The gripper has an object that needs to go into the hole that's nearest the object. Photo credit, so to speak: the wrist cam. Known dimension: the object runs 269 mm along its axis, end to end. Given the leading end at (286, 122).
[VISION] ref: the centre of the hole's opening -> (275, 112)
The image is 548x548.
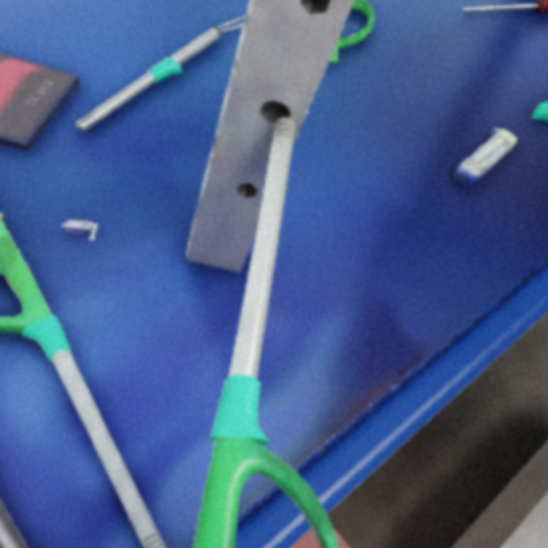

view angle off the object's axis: 46°
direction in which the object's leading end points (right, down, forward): [0.09, -0.91, 0.42]
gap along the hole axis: 3.0 mm
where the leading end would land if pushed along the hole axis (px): (286, 117)
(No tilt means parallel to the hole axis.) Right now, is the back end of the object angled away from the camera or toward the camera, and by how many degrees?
Away from the camera, 5 degrees
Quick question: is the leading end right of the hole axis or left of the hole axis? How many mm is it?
4.7 mm right
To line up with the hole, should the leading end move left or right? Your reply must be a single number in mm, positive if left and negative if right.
4.7
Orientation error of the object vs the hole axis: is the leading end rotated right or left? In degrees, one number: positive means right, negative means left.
0
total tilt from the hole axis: 5°
